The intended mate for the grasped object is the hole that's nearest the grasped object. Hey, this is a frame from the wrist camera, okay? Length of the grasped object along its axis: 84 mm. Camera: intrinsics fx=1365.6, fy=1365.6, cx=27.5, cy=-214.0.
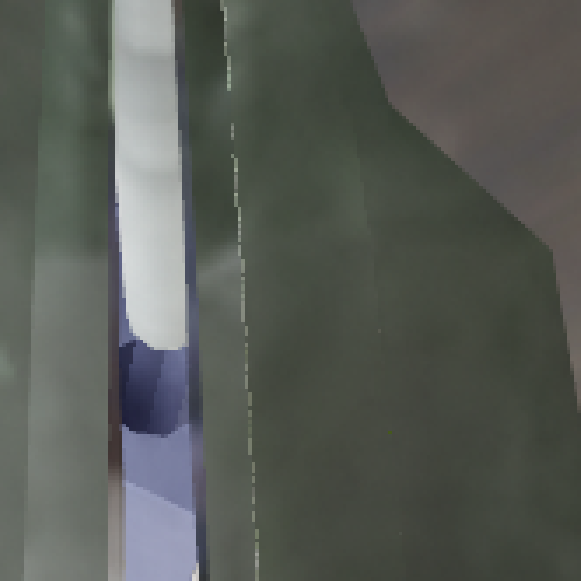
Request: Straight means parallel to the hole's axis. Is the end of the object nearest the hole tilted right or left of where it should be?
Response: right

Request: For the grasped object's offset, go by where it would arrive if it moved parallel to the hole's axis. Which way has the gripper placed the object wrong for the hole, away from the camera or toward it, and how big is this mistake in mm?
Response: Toward the camera, 1.7 mm.
